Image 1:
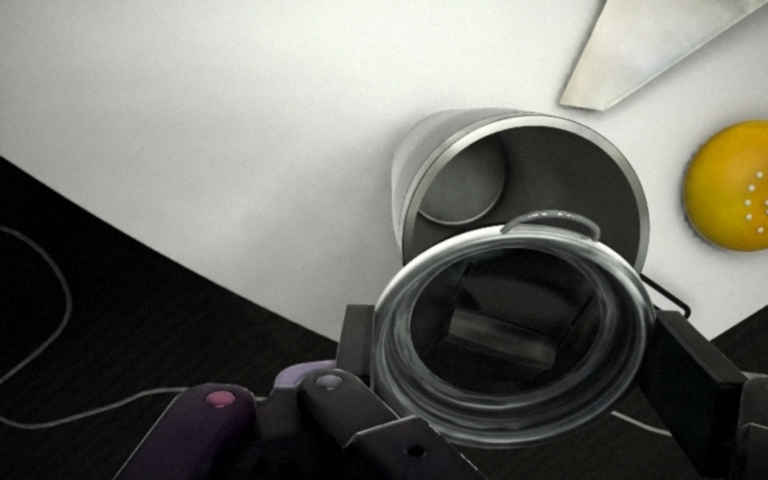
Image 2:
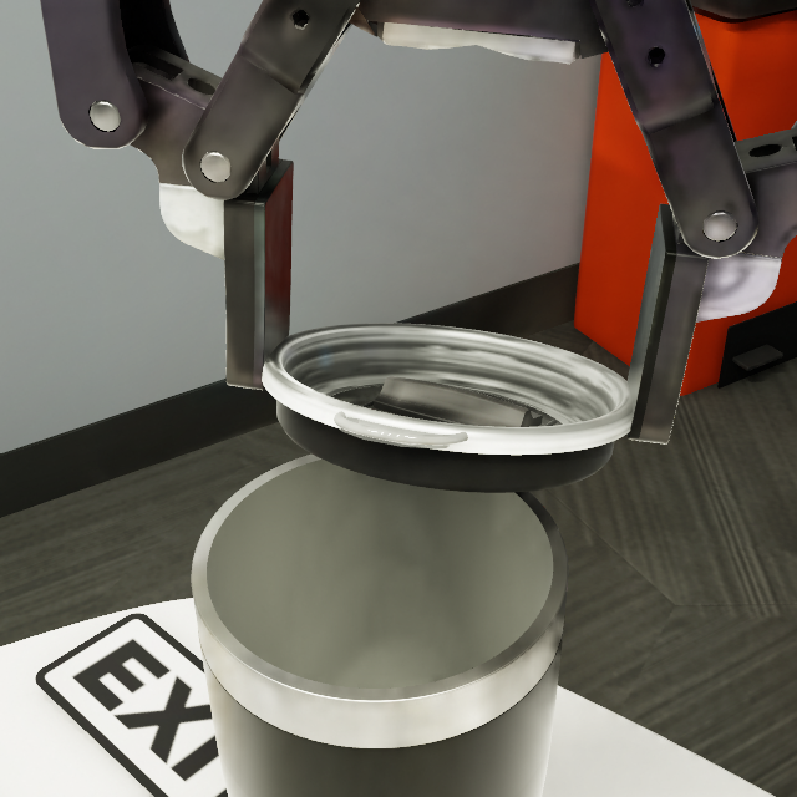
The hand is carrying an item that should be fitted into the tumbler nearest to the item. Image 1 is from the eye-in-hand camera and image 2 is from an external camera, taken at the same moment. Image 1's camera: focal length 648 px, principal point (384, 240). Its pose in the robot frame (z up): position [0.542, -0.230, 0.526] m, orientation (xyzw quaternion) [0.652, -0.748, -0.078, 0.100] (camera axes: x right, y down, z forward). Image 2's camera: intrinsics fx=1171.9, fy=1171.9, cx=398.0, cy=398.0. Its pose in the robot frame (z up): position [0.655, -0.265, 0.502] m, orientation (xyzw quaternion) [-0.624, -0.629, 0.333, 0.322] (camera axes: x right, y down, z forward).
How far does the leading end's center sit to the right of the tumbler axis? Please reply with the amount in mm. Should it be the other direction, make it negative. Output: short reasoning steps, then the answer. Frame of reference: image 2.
Leading end at (443, 430), tumbler at (380, 555)
Gap along the axis ≈ 17.9 mm
Pushed straight in, it lands at (442, 502)
Its miss has a component of 62.9 px to the right
Scale that way ≈ 5.14 px/mm
Offset = 62.9 / 5.14 = 12.2 mm
Final answer: 12.2
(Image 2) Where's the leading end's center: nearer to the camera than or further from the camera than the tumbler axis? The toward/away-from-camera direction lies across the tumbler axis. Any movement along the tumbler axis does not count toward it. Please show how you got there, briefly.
Image 2: leading end at (443, 430), tumbler at (380, 555)
Image 1: leading end at (503, 323), tumbler at (526, 242)
Let g be the gap along the axis, d the offset away from image 2's camera, and s the offset to the right in image 2
s ≈ 12.2 mm
In image 2 it looks 23.4 mm out along the axis: 0.74 g + 0.67 d - 0.02 s = 23.4
In image 1 it looks 19.3 mm across the axis (down is positive): 0.63 d + 0.78 s = 19.3
Solving: g = 17.9 mm, d = 15.5 mm
Final answer: Further
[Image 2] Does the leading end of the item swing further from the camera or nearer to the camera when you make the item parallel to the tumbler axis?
Further
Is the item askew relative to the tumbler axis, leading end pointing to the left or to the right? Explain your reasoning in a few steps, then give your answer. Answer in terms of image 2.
Leading end at (443, 430)
10 mm back along its center line: (449, 380)
If it were straight, that would be at (444, 387)
The difference has a component of 5.8 px to the right
At about 5.33 px/mm, that's 5.8 / 5.33 = 1.1 mm
Its rear end leans asin(1.1 / 10) = 6° that way, so its leading end points to the left
Final answer: Left
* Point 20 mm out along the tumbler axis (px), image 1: (547, 262)
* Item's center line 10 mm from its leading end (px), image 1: (509, 349)
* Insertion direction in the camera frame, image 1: [-0.05, -0.25, 0.97]
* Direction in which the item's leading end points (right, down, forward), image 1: [0.02, -0.54, 0.84]
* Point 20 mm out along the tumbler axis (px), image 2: (377, 472)
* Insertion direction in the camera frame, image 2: [0.01, 0.82, 0.57]
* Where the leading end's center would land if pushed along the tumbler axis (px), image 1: (489, 300)
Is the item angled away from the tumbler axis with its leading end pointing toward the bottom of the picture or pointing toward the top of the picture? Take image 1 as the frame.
Up
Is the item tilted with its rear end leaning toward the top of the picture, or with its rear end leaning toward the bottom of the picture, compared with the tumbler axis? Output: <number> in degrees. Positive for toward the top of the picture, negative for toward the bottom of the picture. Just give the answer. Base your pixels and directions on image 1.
-18
